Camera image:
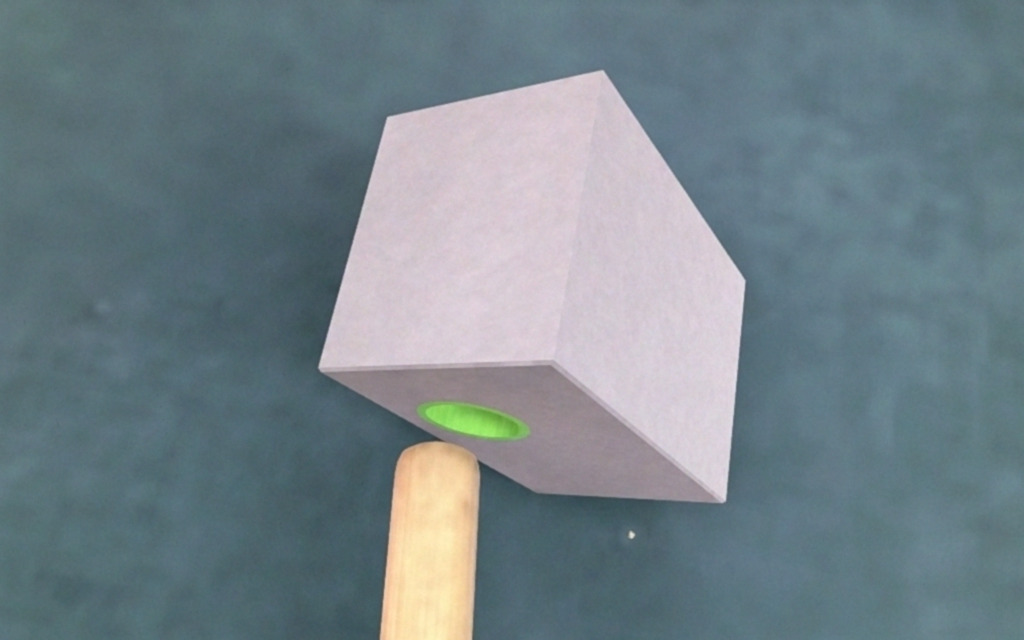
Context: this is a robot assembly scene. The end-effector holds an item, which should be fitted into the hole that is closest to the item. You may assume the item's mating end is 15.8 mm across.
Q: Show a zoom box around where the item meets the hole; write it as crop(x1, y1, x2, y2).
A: crop(200, 290, 550, 640)
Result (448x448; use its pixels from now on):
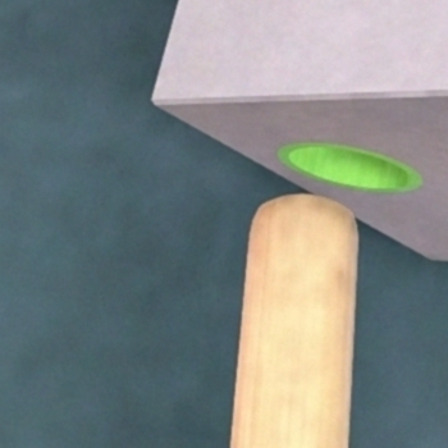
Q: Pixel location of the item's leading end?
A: (306, 205)
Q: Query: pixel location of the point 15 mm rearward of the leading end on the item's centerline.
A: (298, 306)
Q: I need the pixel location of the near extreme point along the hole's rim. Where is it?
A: (354, 151)
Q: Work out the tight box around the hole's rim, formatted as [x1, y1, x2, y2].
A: [288, 147, 410, 188]
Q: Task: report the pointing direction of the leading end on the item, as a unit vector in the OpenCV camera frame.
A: [0.03, -0.86, 0.50]
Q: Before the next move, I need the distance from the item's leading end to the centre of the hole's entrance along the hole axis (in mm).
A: 6.8
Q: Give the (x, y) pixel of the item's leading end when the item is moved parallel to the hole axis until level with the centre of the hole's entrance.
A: (316, 161)
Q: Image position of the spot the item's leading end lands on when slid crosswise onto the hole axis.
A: (341, 212)
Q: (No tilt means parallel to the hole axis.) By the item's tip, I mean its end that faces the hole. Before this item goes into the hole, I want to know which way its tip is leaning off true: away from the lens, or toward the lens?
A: Away from the lens
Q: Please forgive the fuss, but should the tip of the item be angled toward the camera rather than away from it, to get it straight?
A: Yes
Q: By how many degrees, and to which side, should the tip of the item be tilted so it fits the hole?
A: 7.2° to the right
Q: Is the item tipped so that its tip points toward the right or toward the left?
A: Its tip points toward the left.
